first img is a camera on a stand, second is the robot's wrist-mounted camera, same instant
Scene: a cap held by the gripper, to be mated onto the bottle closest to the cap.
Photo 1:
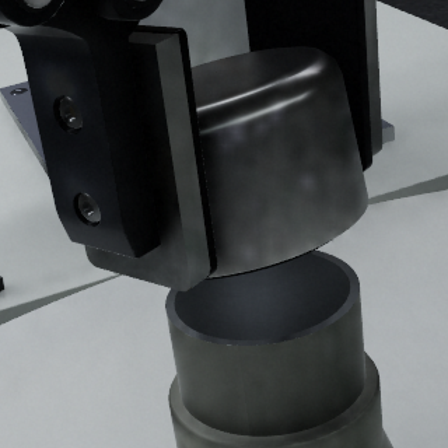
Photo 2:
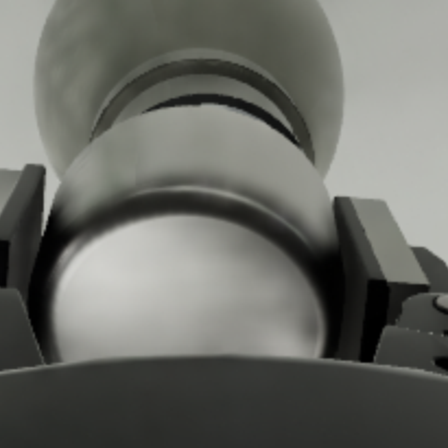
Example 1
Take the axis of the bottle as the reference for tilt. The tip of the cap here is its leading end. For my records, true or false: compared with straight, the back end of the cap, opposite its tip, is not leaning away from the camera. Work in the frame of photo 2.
False
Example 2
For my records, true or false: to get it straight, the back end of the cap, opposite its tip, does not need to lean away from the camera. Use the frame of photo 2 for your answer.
True
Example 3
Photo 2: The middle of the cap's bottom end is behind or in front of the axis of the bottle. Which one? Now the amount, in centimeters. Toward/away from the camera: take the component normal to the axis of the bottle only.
0.19 cm behind
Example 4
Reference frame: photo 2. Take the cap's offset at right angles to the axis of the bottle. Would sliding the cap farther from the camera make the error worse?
Yes
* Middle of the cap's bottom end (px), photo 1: x=249, y=235
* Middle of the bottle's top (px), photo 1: x=260, y=292
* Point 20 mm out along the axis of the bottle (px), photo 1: x=247, y=182
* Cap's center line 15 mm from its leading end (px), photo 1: x=227, y=148
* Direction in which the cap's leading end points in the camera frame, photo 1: [0.29, 0.89, 0.36]
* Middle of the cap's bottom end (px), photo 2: x=193, y=234
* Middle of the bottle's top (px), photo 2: x=205, y=202
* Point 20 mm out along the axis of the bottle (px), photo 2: x=209, y=242
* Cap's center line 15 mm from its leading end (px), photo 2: x=190, y=287
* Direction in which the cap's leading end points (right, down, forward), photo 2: [-0.02, -0.39, 0.92]
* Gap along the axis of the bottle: 0.92 cm
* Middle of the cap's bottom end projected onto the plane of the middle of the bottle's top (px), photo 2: x=191, y=216
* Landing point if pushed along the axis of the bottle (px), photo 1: x=256, y=284
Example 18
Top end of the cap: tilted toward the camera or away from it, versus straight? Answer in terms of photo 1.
Away
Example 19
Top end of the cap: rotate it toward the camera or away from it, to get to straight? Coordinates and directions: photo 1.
Toward
